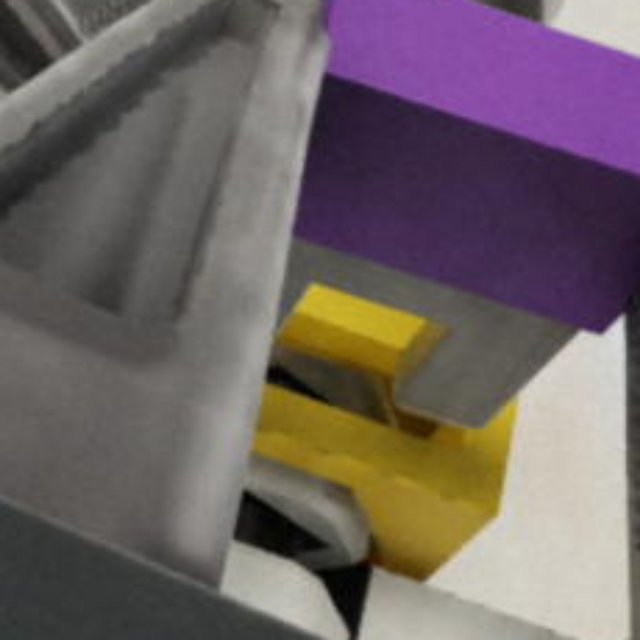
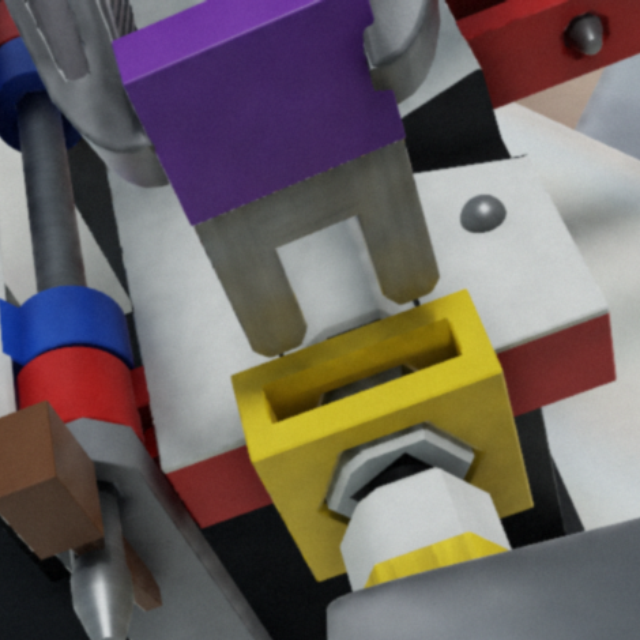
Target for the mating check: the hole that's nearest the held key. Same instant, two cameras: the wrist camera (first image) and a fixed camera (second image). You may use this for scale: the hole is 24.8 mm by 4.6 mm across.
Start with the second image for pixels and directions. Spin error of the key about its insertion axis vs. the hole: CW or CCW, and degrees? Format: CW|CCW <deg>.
CCW 2

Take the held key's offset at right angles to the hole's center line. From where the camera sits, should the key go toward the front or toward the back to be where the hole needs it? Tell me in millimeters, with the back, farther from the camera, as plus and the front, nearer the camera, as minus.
-3.7 mm

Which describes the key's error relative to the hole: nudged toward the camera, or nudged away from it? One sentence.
It's nudged away from the camera.

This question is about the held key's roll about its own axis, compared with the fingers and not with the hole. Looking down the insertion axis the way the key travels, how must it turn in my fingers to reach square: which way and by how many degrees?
Clockwise, 7 degrees

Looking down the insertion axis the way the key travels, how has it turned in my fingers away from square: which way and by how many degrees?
Counterclockwise, 7 degrees
